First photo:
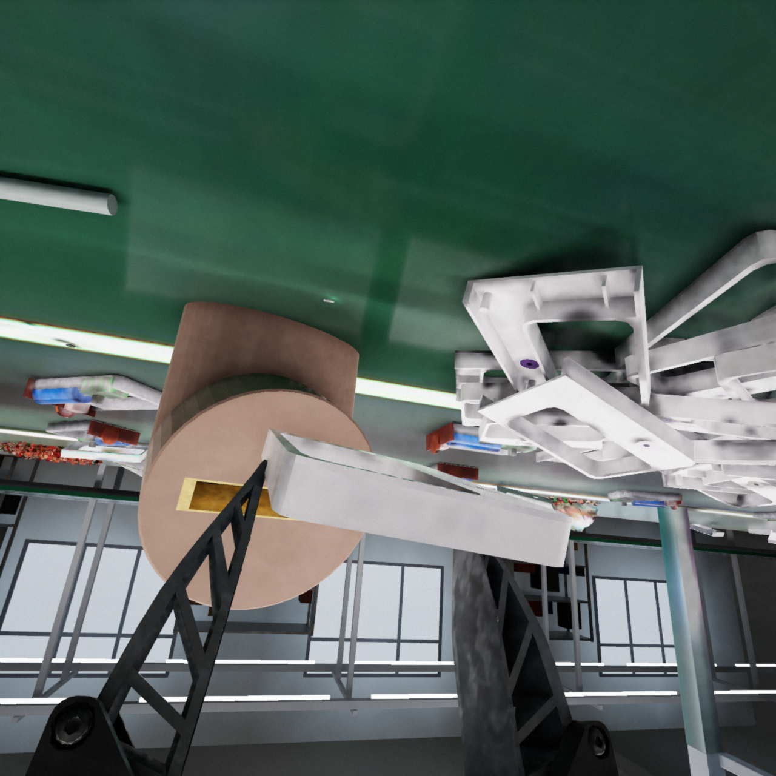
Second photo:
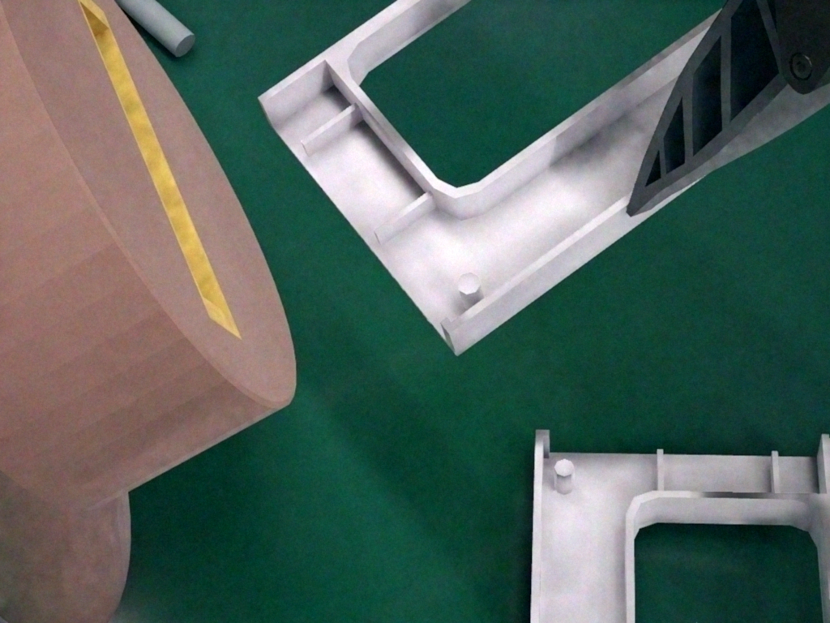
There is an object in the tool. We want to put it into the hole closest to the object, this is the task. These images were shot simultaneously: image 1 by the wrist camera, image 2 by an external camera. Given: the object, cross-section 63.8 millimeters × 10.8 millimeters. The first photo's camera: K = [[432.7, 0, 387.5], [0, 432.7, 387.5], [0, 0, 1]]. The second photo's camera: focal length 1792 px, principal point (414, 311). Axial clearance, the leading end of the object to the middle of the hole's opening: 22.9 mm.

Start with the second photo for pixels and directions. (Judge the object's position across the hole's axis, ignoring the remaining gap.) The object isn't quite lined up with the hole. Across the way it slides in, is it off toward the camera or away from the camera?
away
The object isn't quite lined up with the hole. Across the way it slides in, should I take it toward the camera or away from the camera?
toward
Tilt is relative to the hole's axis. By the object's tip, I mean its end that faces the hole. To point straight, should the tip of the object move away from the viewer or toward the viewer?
away
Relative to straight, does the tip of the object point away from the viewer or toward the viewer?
toward
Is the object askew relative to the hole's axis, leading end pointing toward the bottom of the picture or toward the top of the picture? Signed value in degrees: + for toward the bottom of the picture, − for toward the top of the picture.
5.7
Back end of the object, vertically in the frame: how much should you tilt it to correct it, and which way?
5.7°, down
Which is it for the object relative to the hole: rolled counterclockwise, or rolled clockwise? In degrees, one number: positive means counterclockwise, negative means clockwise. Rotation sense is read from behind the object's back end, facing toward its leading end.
-1.2
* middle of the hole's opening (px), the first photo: (272, 503)
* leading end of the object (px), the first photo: (344, 460)
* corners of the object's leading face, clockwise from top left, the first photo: (269, 428), (418, 464), (412, 489), (261, 455)
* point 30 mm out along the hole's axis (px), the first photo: (288, 537)
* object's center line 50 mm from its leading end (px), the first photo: (379, 479)
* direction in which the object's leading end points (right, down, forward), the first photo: [-0.30, 0.04, 0.95]
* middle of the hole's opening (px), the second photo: (153, 154)
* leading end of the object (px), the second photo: (355, 223)
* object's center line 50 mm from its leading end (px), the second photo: (565, 74)
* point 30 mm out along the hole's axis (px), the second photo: (297, 72)
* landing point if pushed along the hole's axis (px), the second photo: (251, 281)
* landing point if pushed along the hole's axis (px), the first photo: (326, 442)
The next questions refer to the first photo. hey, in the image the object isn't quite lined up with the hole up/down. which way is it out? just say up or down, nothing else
up
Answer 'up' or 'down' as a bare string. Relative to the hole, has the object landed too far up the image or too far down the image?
up
